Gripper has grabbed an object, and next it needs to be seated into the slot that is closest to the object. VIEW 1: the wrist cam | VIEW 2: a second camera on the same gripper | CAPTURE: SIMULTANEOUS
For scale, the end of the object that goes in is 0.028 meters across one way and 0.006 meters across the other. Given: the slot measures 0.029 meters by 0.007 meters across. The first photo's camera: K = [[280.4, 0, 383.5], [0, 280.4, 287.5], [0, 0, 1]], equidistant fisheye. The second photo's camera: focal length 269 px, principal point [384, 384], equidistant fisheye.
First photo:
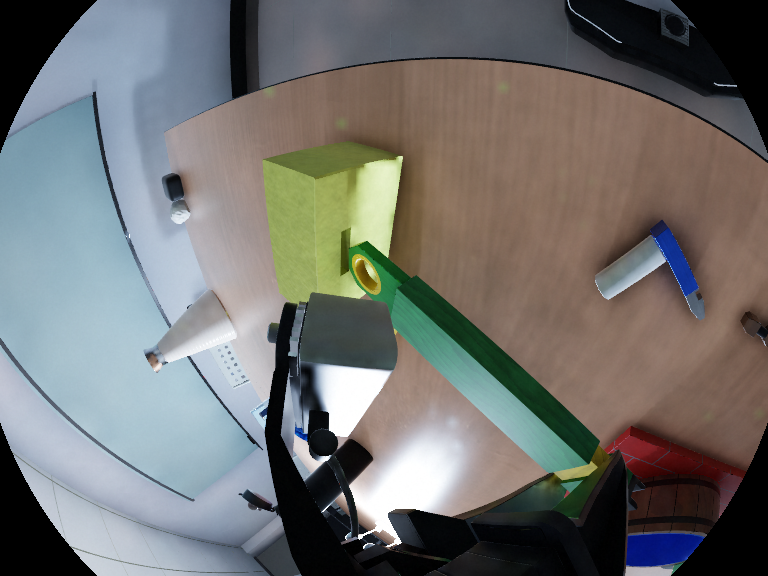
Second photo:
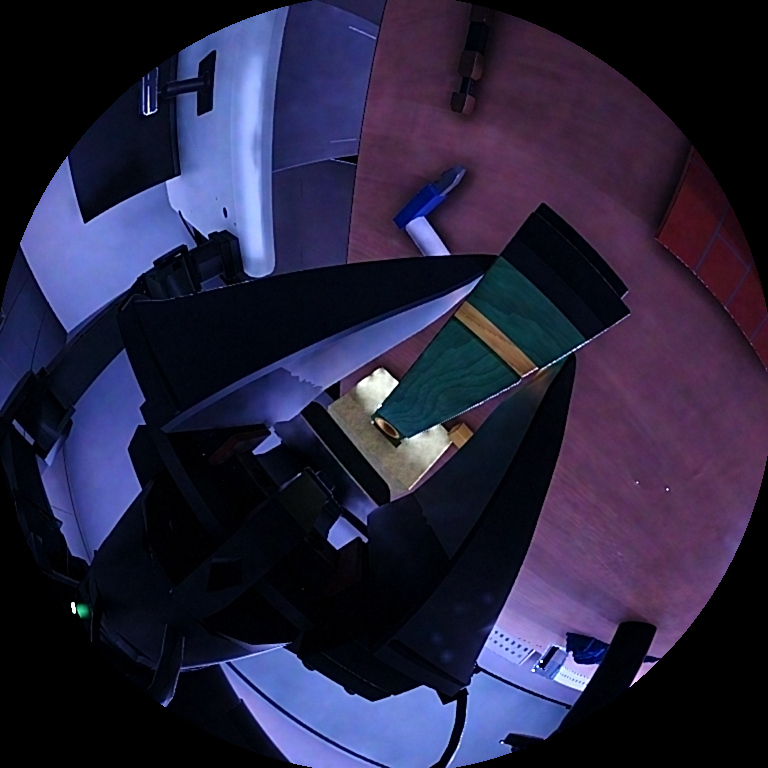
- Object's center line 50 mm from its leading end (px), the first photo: [423, 320]
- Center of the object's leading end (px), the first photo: [353, 255]
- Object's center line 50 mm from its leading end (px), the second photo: [404, 413]

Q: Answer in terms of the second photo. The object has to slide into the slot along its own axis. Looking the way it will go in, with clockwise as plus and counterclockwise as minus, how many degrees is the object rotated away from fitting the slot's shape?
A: -8°

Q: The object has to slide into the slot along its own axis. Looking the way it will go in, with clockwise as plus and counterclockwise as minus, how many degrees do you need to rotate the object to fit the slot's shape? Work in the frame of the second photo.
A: +8°
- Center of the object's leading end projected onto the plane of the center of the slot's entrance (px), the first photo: [343, 250]
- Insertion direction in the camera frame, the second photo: [-0.25, 0.49, 0.84]
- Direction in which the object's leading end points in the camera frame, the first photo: [-0.67, -0.62, 0.42]
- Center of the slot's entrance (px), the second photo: [386, 432]

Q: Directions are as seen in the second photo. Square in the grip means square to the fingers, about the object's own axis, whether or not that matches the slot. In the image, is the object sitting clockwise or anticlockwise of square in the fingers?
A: anticlockwise

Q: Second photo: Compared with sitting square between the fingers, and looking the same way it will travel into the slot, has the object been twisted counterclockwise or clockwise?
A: counterclockwise

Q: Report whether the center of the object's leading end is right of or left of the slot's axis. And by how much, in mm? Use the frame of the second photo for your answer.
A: Left, 3.1 mm

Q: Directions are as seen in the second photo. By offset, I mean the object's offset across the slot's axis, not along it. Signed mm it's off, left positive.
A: 3.1 mm
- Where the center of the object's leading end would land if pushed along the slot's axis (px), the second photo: [382, 431]
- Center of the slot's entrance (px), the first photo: [345, 252]

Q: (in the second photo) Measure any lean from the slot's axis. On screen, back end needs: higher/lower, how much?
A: Higher, 10°

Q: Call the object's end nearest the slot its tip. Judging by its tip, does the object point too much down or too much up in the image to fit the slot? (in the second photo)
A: up
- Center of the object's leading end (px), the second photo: [385, 428]
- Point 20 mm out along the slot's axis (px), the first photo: [373, 269]

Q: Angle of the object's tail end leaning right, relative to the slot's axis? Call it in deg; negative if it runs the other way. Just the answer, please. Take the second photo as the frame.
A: -1

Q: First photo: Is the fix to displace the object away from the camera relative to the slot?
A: Yes

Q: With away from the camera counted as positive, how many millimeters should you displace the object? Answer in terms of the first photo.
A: 3.0 mm
